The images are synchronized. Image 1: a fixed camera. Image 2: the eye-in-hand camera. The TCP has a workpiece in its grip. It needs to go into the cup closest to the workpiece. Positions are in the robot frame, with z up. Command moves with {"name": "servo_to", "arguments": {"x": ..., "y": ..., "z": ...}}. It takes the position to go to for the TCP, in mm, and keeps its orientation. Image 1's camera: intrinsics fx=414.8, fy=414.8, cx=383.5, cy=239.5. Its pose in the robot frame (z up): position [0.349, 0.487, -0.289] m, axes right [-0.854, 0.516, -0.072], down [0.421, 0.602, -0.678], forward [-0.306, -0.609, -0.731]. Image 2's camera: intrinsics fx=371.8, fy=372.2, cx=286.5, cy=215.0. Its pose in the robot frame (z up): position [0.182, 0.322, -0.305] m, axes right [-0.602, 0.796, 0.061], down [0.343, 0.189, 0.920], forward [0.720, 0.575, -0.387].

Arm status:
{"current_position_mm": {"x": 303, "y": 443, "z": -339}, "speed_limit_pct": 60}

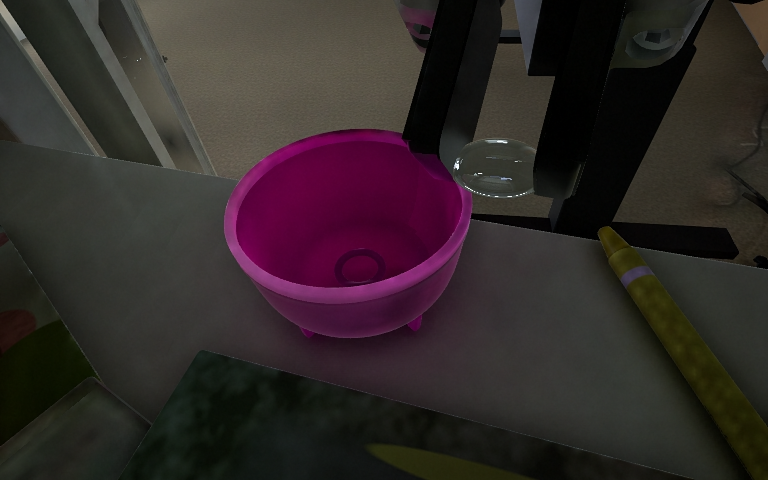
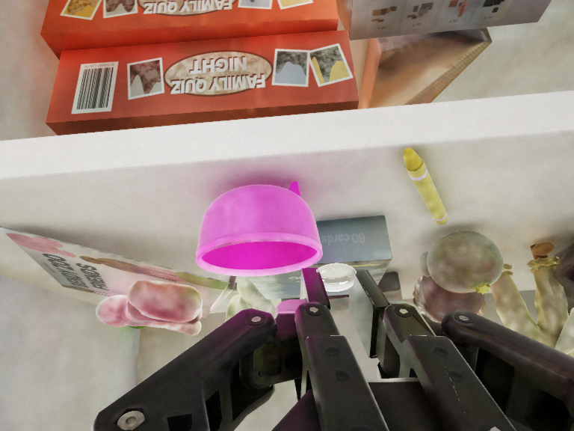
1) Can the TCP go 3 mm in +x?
{"name": "servo_to", "arguments": {"x": 306, "y": 443, "z": -339}}
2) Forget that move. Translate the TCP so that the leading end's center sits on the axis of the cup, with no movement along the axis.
{"name": "servo_to", "arguments": {"x": 327, "y": 419, "z": -339}}
